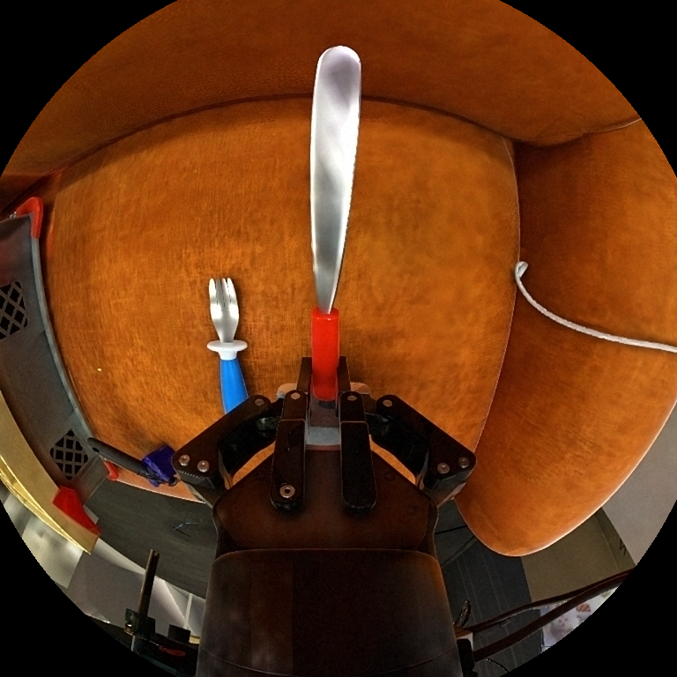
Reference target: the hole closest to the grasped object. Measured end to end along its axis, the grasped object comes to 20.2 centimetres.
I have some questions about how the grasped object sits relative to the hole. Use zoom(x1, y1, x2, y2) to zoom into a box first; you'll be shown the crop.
zoom(260, 310, 390, 440)
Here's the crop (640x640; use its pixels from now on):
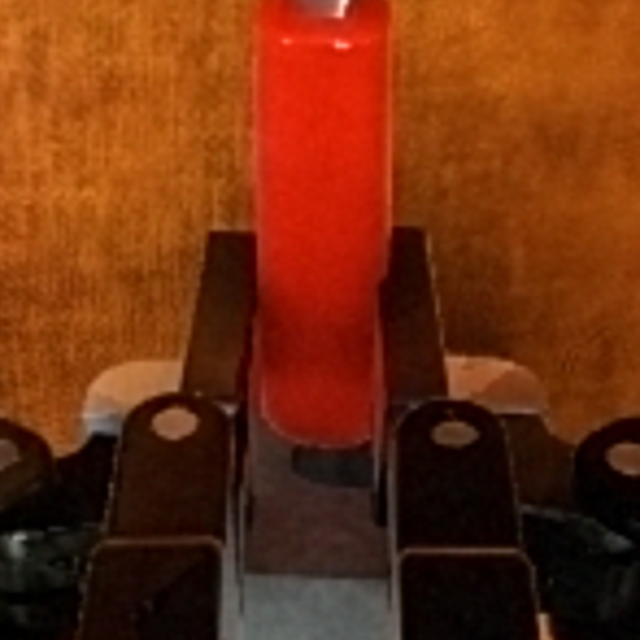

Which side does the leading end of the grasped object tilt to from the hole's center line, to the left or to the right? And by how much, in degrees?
Left, 1 degree

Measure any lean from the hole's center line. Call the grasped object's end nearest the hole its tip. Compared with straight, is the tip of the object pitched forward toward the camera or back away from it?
The tip is pitched back away from the camera.

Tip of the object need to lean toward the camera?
Yes

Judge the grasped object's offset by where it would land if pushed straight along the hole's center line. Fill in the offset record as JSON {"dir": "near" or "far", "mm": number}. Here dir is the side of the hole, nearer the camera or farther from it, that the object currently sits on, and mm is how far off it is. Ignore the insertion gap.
{"dir": "far", "mm": 4}

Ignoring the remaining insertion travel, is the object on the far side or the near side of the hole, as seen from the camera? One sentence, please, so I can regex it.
It is on the far side.
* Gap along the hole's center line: 2 mm
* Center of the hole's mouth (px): (354, 462)
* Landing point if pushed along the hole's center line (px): (323, 444)
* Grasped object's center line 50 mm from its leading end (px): (324, 205)
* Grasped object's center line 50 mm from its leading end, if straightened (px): (320, 129)
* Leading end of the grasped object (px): (323, 431)
